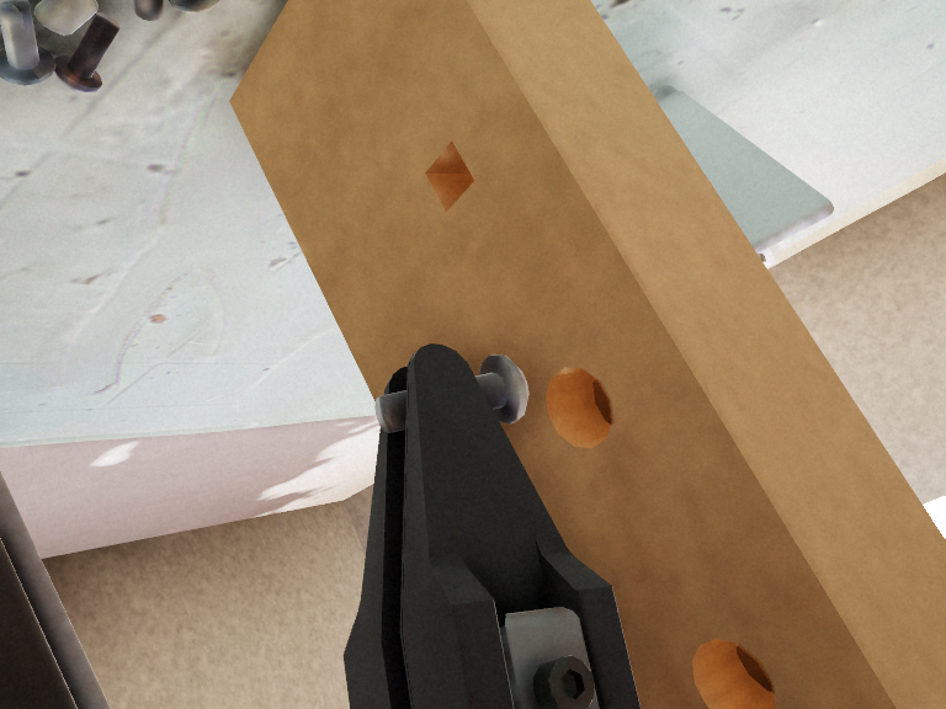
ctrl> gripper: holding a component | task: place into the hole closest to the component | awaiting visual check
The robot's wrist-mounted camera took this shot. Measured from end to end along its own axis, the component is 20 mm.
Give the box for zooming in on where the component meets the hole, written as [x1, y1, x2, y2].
[340, 160, 670, 490]
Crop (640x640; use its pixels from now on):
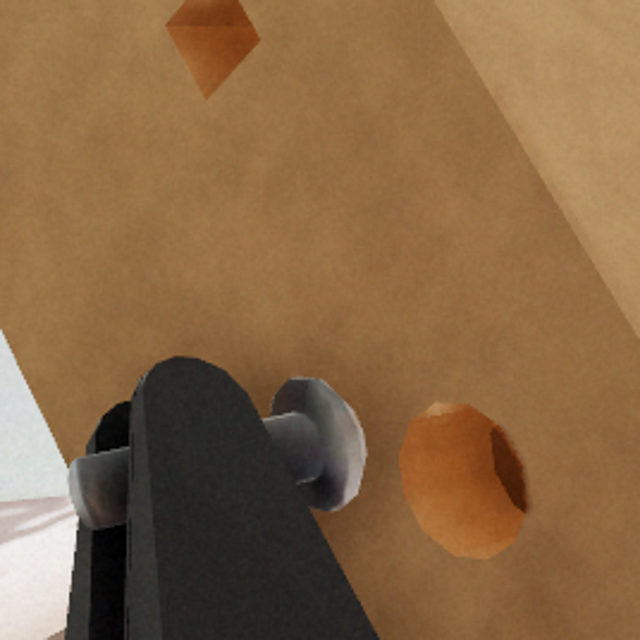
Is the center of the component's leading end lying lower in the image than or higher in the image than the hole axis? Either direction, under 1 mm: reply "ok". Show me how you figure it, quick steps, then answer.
Leading end at x=338, y=438, hole at x=461, y=480
Gap along the axis ≈ 12.5 mm
Pushed straight in, it lands at x=448, y=414
Its miss has a component of 67.3 px toward the top of the picture
Scale that way ≈ 13.4 px/mm
Offset = 67.3 / 13.4 = 5.0 mm
=> higher
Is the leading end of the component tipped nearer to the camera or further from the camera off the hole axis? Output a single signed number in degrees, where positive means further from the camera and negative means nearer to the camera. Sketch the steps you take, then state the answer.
If it were straight, the component would be seen about 42° from end-on
It's seen about 55° from end-on
Its tail end leans 55 - 42 = 13° further from the camera, so its leading end points nearer to the camera
=> -13
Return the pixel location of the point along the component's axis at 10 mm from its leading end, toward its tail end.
x=219, y=464
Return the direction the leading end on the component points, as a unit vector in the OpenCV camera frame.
[0.82, -0.16, 0.55]
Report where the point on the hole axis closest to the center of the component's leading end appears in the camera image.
x=352, y=509
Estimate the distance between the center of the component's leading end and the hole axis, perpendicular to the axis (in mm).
5.0 mm
